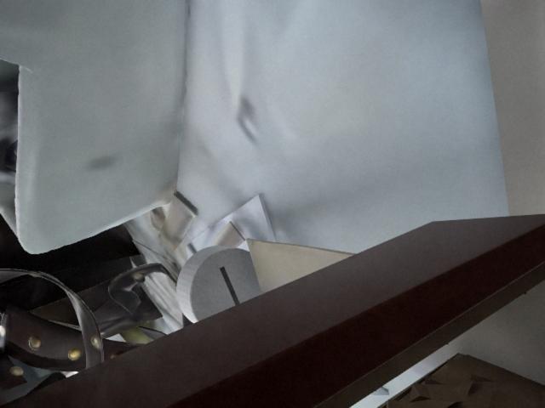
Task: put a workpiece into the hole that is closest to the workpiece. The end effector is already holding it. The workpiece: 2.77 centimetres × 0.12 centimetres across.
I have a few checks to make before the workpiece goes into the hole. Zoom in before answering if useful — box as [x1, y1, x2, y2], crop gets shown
[180, 180, 390, 390]
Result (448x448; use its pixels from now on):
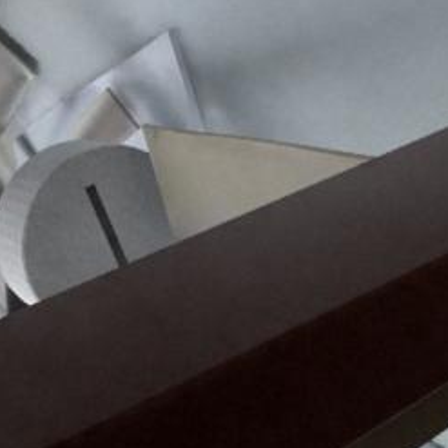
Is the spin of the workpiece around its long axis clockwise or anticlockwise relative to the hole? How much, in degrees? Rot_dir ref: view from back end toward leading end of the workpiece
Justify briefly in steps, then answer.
Across its leading end, its midline runs from (142, 124) to (175, 233)
Matched to the hole, that would run from (134, 127) to (182, 230)
So it's rolled about 8° clockwise
Final answer: 8° clockwise
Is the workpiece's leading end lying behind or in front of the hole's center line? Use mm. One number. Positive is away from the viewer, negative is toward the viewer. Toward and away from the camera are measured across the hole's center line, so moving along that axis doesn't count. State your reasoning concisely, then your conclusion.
Leading end at (158, 179), hole at (112, 238)
Gap along the axis ≈ 10.4 mm
Pushed straight in, it lands at (139, 175)
Its miss has a component of 9.4 px away from the viewer
Scale that way ≈ 3.6 px/mm
Offset = 9.4 / 3.6 = 2.6 mm
Final answer: 2.6
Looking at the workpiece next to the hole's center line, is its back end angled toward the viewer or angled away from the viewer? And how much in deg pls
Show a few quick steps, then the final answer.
Leading end at (158, 179)
50 mm back along its center line: (217, 198)
If it were straight, that would be at (283, 202)
The difference has a component of 59.1 px toward the viewer
At about 4.37 px/mm, that's 59.1 / 4.37 = 13.5 mm
Its back end leans asin(13.5 / 50) = 16° that way, so its leading end points away from the viewer
Final answer: 16° toward
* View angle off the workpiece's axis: 13°
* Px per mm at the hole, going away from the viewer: 3.6
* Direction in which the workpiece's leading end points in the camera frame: [-0.26, 0.07, 0.96]
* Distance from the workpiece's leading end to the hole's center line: 16.7 mm
